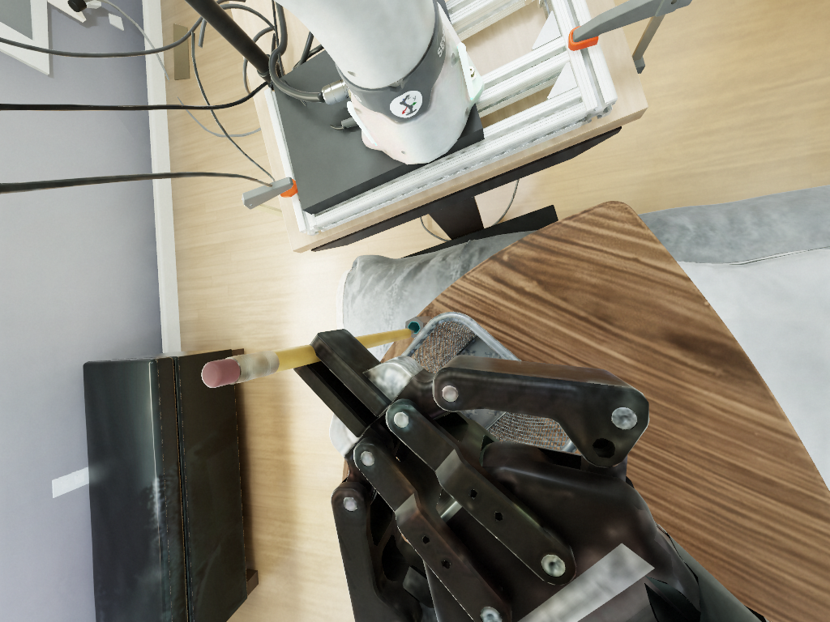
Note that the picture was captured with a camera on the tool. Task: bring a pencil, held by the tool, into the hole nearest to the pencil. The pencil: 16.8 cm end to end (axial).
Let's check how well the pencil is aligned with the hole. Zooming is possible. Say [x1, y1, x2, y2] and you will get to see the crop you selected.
[380, 280, 480, 380]
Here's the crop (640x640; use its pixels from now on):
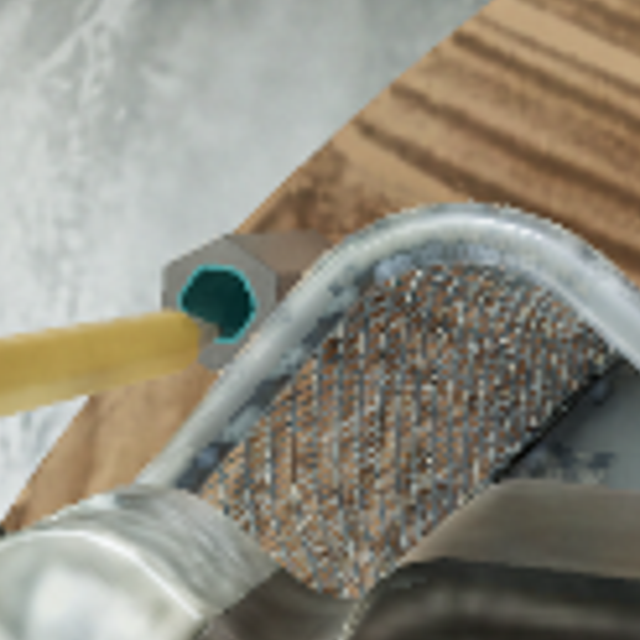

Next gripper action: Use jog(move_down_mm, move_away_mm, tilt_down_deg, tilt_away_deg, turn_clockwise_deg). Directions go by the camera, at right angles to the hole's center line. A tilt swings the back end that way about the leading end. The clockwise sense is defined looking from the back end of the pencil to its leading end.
jog(-3.3, 2.0, 0, 0, 0)
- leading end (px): (218, 330)
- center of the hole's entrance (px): (217, 303)
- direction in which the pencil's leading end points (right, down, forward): [0.31, 0.00, 0.95]
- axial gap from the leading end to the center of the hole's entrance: 7.2 mm
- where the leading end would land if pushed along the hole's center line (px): (236, 327)
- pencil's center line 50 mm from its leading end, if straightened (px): (60, 360)
